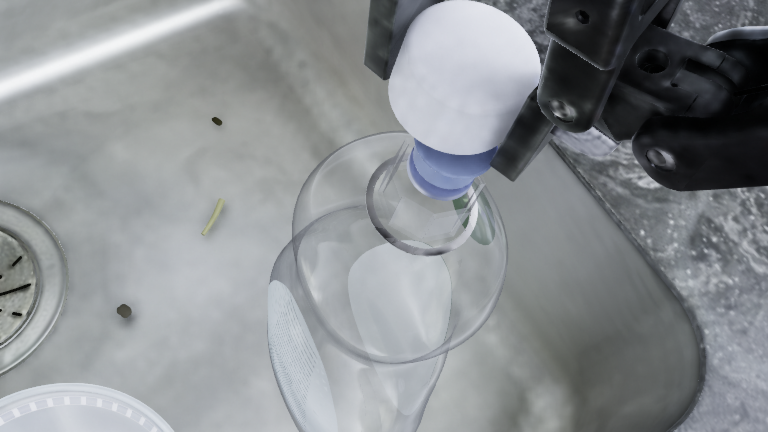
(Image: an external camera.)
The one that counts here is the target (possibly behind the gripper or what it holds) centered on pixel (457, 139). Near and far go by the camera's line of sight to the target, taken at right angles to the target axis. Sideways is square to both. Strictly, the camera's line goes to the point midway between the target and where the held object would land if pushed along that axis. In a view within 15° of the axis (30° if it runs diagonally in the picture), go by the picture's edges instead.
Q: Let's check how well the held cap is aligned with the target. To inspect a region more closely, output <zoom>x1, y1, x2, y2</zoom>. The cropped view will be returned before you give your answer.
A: <zoom>360, 0, 640, 280</zoom>
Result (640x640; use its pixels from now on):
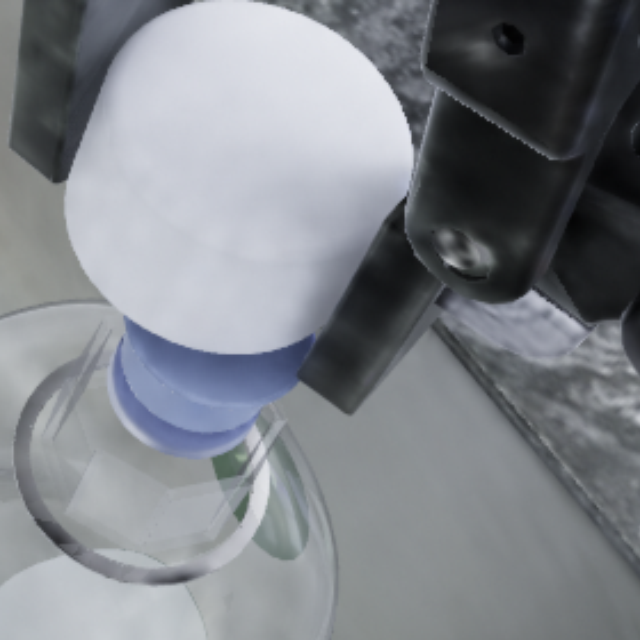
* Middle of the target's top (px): (221, 318)
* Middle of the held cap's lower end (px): (211, 225)
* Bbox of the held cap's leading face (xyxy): [63, 104, 355, 355]
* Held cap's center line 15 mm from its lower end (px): (255, 136)
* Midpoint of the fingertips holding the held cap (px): (220, 217)
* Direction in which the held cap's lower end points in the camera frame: [-0.20, 0.44, 0.88]
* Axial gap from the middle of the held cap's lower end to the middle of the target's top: 1.7 mm
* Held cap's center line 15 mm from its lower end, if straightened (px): (255, 137)
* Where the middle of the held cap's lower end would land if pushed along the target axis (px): (207, 234)

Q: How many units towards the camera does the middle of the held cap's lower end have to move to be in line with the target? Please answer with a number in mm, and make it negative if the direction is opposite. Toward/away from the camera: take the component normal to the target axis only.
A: 8.9

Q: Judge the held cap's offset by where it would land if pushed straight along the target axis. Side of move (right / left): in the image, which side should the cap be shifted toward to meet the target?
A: Right

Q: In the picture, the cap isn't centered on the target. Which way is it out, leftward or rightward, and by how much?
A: Leftward, 5.4 mm
